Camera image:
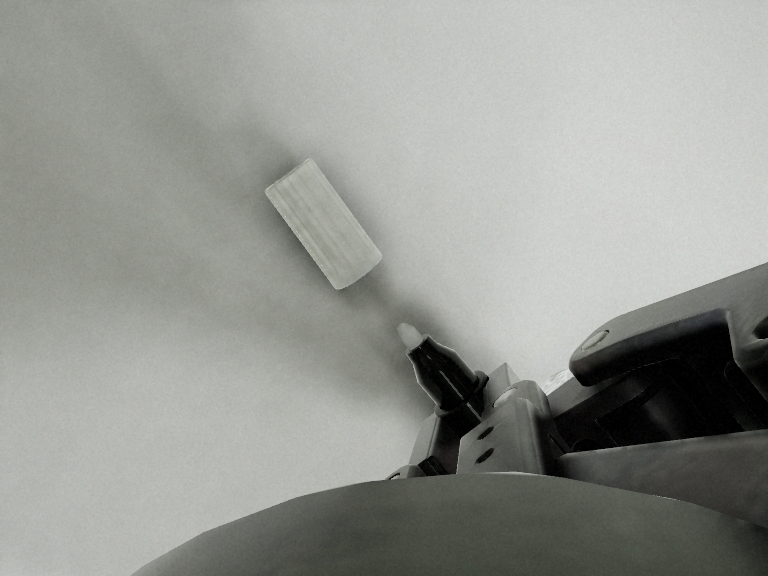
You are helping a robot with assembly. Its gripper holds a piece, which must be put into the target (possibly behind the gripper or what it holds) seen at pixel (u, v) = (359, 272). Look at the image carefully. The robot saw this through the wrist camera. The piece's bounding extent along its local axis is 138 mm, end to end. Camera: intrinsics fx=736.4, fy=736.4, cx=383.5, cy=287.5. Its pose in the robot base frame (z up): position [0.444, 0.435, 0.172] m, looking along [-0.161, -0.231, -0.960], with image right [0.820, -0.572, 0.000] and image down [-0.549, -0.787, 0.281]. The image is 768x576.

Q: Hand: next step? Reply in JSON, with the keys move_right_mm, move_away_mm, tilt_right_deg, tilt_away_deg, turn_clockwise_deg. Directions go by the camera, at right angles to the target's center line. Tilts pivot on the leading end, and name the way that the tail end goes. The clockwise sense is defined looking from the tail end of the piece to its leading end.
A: {"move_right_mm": -0.4, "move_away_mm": 9.9, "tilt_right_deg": -5, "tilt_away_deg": 3, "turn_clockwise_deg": 0}
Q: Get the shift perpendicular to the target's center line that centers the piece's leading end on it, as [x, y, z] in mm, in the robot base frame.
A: [-2.2, 0.0, -9.7]
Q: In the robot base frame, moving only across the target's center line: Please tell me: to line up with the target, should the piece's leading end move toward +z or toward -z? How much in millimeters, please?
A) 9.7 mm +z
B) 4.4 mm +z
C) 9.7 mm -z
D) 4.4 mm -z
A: C
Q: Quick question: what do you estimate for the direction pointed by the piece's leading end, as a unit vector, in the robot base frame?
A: [-0.09, 1.00, -0.03]
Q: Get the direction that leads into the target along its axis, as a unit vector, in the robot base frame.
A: [0.00, 1.00, 0.00]
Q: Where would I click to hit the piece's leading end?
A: (399, 323)
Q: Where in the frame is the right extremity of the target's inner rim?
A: (379, 257)
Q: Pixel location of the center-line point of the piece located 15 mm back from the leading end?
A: (441, 372)
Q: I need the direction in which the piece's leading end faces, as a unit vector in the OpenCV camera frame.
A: [-0.64, -0.74, -0.18]
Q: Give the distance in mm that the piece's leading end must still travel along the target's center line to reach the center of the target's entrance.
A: 12.8 mm
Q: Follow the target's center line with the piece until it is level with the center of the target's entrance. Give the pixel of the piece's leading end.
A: (366, 278)
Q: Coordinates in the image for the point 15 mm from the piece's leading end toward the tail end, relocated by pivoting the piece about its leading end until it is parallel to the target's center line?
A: (436, 375)
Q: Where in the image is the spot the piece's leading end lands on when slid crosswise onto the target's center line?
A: (390, 315)
